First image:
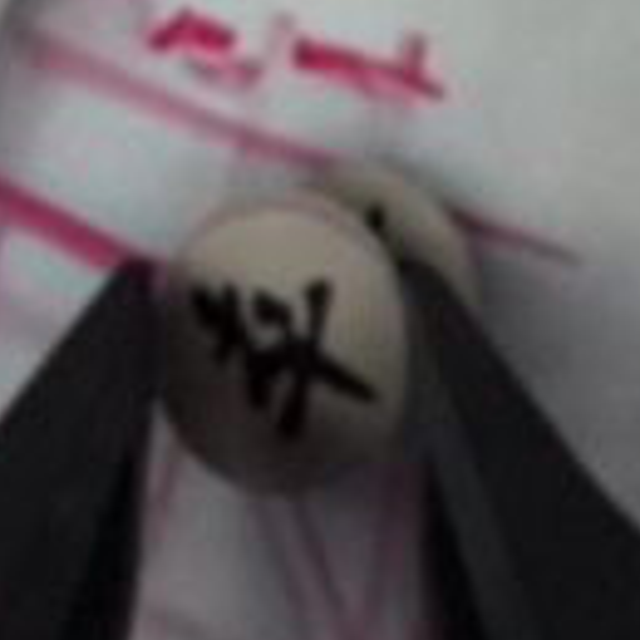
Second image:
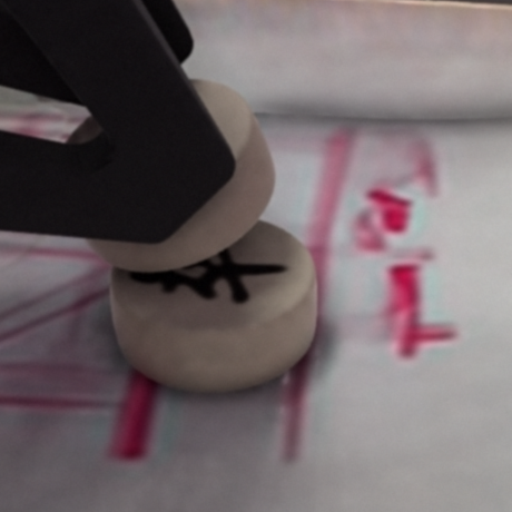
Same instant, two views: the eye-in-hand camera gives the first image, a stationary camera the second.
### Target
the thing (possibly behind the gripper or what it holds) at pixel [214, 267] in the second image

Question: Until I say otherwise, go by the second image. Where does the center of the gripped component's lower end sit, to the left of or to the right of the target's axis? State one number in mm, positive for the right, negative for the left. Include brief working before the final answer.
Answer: Leading end at x=181, y=201, target at x=214, y=267
Gap along the axis ≈ 4.9 mm
Pushed straight on, it lands at x=184, y=232
Its miss has a component of 27.2 px to the left
Scale that way ≈ 7.74 px/mm
Offset = 27.2 / 7.74 = 3.5 mm
=> -3.5

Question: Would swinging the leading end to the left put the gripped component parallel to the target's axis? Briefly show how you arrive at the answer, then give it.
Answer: Leading end at x=181, y=201
10 mm back along its center line: x=152, y=145
If it were straight, that would be at x=176, y=136
The difference has a component of 24.5 px to the left
At about 8.13 px/mm, that's 24.5 / 8.13 = 3.0 mm
Its rear end leans asin(3.0 / 10) = 17° that way, so its leading end points to the right
=> Yes

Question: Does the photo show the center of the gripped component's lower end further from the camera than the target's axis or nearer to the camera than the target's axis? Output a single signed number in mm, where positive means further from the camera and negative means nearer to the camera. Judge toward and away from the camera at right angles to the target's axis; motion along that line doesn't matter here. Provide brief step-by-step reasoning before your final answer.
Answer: Leading end at x=181, y=201, target at x=214, y=267
Gap along the axis ≈ 4.9 mm
Pushed straight on, it lands at x=184, y=232
Its miss has a component of 37.1 px further from the camera
Scale that way ≈ 4.42 px/mm
Offset = 37.1 / 4.42 = 8.4 mm
=> 8.4

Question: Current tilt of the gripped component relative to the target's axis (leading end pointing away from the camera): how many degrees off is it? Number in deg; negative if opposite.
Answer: 6
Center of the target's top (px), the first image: x=360, y=289
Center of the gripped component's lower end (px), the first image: x=281, y=312
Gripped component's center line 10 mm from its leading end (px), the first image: x=280, y=350
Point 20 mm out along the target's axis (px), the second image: x=205, y=134
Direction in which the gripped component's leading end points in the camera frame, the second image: [0.18, 0.65, 0.74]
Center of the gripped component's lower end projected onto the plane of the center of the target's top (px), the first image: x=284, y=311

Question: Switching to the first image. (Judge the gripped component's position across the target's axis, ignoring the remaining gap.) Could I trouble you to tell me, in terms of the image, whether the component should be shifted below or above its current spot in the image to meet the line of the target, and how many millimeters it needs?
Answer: Above, 2.2 mm
